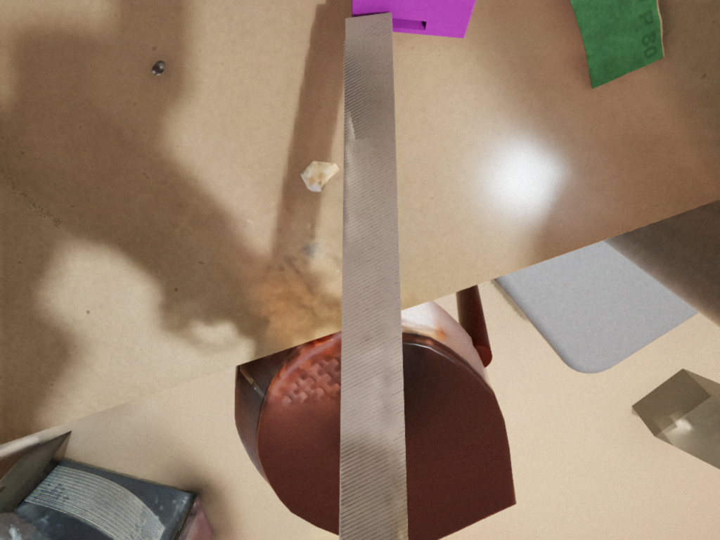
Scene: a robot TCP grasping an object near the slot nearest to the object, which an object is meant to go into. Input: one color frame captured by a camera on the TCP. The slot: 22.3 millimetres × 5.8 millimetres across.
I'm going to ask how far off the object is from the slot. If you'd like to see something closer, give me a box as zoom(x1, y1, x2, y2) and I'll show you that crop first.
zoom(270, 0, 500, 230)
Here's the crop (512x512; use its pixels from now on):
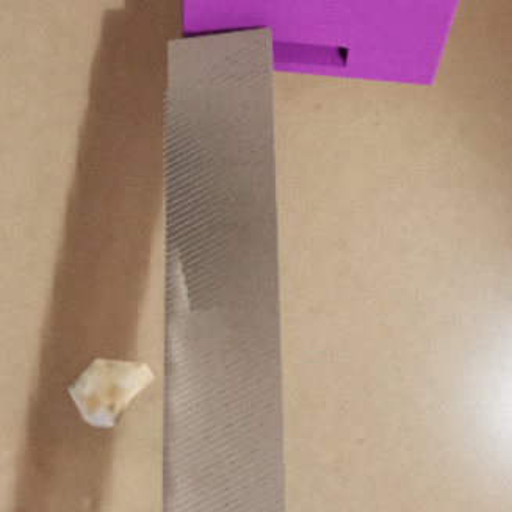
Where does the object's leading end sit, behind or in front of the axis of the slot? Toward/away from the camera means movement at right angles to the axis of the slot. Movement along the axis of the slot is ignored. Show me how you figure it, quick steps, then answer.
Leading end at x=220, y=37, slot at x=290, y=52
Gap along the axis ≈ 2.8 mm
Pushed straight in, it lands at x=221, y=25
Its miss has a component of 20.5 px toward the viewer
Scale that way ≈ 3.58 px/mm
Offset = 20.5 / 3.58 = 5.7 mm
Final answer: in front
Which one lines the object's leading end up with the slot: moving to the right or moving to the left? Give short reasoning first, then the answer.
Leading end at x=220, y=37, slot at x=290, y=52
Gap along the axis ≈ 2.8 mm
Pushed straight in, it lands at x=221, y=25
Its miss has a component of 71.3 px to the left
Scale that way ≈ 5.13 px/mm
Offset = 71.3 / 5.13 = 13.9 mm
Final answer: right
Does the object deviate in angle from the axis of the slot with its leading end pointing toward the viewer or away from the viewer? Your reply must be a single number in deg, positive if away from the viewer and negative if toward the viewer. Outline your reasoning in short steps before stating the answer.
Leading end at x=220, y=37
50 mm back along its center line: x=220, y=277
If it were straight, that would be at x=194, y=273
The difference has a component of 2.6 px away from the viewer
At about 2.71 px/mm, that's 2.6 / 2.71 = 1.0 mm
Its back end leans asin(1.0 / 50) = 1° that way, so its leading end points toward the viewer
Final answer: -1
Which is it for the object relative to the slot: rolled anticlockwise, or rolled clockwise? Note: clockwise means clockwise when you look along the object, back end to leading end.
anticlockwise
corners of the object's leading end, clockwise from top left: x=168, y=34, x=271, y=26, x=272, y=40, x=171, y=48
